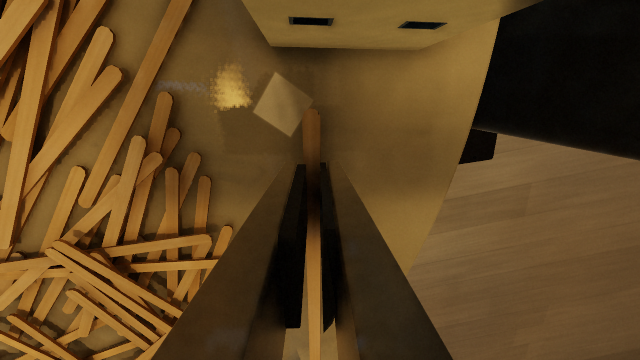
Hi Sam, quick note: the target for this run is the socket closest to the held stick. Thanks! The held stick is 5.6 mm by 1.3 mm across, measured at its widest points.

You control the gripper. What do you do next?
Twist the held stick 15° clockwise, as seen from its tail end. Then push it straight in.

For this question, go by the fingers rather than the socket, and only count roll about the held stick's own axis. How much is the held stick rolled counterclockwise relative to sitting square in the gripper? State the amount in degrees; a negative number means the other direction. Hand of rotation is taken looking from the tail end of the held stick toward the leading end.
12
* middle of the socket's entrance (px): (310, 21)
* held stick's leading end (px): (311, 108)
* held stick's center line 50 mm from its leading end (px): (313, 241)
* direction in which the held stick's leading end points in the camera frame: [0.00, -0.93, -0.38]
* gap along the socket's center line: 22 mm
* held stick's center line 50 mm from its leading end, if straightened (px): (311, 242)
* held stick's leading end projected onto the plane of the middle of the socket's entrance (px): (310, 21)
